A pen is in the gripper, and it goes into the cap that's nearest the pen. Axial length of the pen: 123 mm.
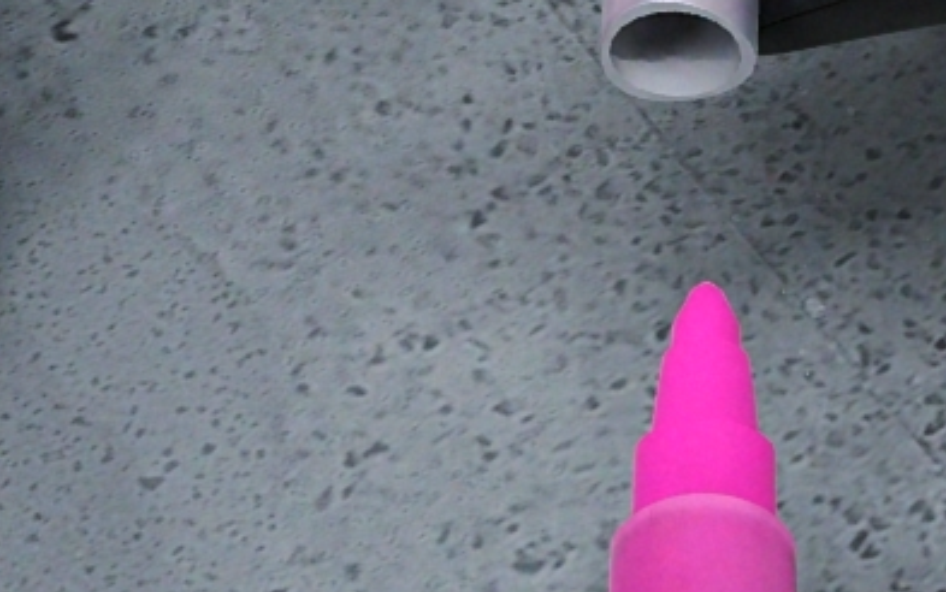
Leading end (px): (706, 286)
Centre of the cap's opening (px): (675, 55)
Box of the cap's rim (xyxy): [610, 10, 740, 95]
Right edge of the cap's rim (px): (741, 58)
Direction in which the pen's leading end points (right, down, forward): [0.01, -0.89, 0.46]
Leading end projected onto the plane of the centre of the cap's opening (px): (716, 21)

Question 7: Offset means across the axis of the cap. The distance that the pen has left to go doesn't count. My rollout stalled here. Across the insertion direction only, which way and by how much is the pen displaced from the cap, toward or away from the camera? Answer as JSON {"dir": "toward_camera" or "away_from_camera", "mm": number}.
{"dir": "toward_camera", "mm": 5.1}

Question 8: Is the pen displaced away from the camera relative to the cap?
No

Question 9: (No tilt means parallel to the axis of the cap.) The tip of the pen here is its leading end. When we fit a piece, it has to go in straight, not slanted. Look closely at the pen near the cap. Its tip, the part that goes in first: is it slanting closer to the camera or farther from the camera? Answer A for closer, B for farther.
B

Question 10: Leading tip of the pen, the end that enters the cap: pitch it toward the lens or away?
Toward the lens

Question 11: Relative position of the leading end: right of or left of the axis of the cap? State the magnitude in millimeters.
3.7 mm right

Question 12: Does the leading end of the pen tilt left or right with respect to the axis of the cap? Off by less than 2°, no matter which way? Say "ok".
ok
